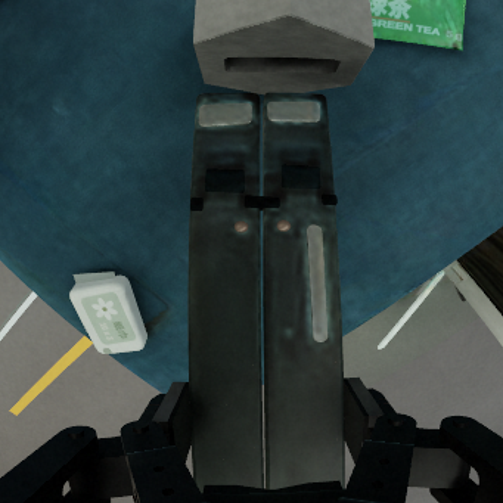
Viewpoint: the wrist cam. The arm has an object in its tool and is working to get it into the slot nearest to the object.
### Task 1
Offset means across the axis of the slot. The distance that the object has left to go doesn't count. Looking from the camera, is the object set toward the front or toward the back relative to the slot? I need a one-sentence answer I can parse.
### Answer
It is set toward the front.
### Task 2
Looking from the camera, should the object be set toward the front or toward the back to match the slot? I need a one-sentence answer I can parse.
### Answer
It should be set toward the back.
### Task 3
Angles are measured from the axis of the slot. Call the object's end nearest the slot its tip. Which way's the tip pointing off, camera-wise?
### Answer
Away from the camera.
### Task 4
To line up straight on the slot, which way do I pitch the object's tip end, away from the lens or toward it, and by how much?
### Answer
Toward the lens, 13.8°
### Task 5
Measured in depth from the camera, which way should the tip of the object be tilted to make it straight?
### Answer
Toward the camera
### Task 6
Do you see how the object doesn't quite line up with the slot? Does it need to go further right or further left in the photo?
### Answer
It needs to go further right.
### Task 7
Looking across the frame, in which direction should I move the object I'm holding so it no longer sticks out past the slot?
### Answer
To the right.
